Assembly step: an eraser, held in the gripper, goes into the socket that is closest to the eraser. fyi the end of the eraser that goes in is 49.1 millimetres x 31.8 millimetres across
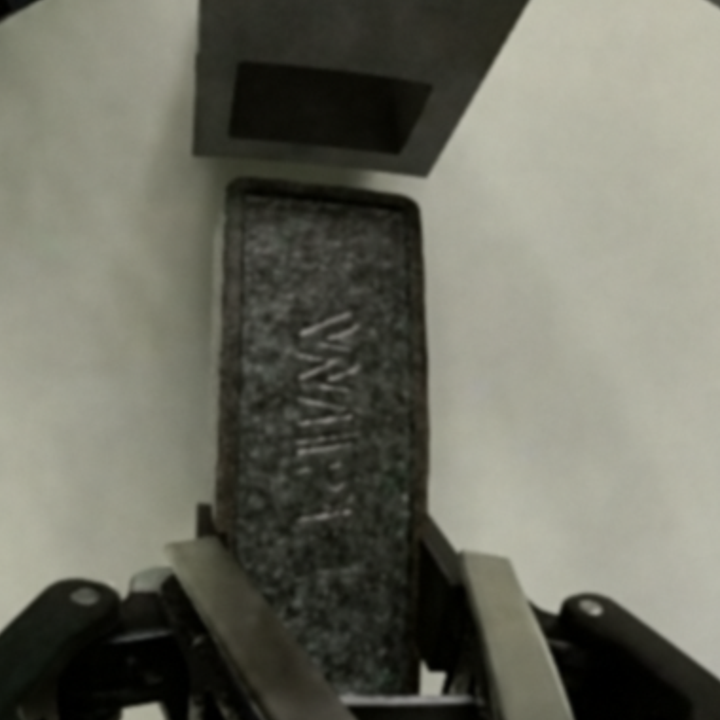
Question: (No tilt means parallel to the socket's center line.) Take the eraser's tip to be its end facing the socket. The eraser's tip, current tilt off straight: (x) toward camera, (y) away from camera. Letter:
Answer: x
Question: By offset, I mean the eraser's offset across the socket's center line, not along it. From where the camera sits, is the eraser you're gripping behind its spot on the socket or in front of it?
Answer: Behind
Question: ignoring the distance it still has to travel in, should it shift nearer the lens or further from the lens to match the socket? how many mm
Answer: nearer the lens, 8.2 mm
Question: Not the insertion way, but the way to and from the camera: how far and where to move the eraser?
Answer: 8.2 mm closer to the camera
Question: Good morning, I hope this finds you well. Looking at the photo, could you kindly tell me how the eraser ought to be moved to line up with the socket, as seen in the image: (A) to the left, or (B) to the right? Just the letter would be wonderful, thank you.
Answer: B
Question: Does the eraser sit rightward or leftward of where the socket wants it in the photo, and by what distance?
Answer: Leftward, 5.3 mm
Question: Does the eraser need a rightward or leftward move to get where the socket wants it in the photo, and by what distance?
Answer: Rightward, 5.3 mm
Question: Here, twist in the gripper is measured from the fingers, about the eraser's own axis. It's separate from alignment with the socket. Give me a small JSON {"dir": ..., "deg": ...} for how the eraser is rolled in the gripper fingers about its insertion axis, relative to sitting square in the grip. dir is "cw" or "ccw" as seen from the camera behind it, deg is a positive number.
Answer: {"dir": "cw", "deg": 2}
